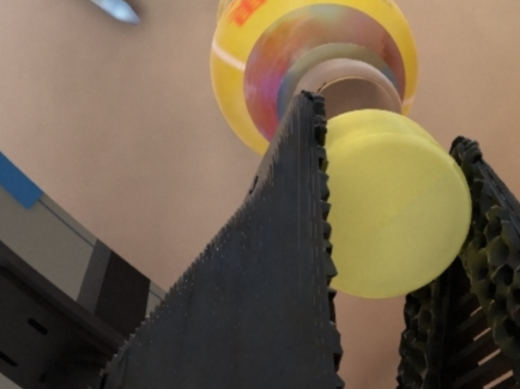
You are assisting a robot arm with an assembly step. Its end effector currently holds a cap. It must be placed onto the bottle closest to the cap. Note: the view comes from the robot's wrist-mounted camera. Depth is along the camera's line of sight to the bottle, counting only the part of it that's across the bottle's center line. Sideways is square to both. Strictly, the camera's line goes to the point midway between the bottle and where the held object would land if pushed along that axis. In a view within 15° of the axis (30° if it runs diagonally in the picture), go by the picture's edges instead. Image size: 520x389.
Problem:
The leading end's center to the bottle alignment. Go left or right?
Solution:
Right
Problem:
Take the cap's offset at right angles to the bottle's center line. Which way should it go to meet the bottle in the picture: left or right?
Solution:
Right
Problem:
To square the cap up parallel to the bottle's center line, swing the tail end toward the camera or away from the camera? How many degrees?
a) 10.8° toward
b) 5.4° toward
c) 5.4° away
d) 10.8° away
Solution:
c
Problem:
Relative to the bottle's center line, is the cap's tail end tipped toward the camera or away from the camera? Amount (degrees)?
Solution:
5.4° toward
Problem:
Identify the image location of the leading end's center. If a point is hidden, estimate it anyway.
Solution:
(367, 188)
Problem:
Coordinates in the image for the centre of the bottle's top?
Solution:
(351, 122)
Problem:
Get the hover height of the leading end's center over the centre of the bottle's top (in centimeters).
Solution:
3.49
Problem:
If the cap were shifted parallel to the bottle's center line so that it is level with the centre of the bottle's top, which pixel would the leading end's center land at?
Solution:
(333, 130)
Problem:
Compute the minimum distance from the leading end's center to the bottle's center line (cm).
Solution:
0.46
